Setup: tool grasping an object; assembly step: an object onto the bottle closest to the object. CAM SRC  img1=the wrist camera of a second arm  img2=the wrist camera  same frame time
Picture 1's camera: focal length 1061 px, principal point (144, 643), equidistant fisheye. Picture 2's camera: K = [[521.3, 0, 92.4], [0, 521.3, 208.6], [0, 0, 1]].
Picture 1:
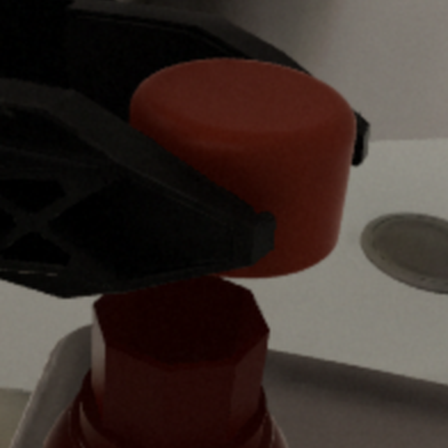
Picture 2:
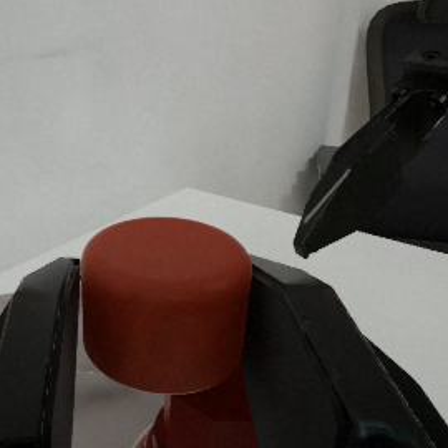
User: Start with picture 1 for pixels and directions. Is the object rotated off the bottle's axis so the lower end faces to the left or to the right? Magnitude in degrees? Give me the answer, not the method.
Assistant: right, 0.8°
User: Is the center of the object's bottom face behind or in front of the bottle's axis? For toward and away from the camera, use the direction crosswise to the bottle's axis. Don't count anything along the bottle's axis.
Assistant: behind
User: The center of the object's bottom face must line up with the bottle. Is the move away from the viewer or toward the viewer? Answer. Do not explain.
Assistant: toward
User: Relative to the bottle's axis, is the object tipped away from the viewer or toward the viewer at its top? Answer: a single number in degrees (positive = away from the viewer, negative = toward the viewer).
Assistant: 1.2
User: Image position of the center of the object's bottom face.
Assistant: (233, 221)
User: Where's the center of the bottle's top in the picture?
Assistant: (182, 316)
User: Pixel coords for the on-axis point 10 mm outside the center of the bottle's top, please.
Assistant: (187, 258)
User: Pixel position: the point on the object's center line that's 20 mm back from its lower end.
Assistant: (245, 96)
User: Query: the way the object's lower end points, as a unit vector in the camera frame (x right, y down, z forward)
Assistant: [-0.03, 0.59, 0.80]
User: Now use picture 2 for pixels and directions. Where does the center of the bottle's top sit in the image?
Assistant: (227, 376)
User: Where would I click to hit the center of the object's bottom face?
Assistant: (161, 339)
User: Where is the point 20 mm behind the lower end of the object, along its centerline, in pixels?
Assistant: (165, 247)
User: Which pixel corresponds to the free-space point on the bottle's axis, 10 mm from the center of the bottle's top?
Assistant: (232, 335)
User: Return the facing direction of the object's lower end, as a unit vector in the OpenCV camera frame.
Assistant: [0.02, 0.92, 0.40]
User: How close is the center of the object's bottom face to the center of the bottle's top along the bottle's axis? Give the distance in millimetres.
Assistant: 8.9 mm
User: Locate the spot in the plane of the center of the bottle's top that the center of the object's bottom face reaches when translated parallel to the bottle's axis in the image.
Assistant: (159, 376)
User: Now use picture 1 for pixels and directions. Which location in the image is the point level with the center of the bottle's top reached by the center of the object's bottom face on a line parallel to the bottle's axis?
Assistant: (227, 271)
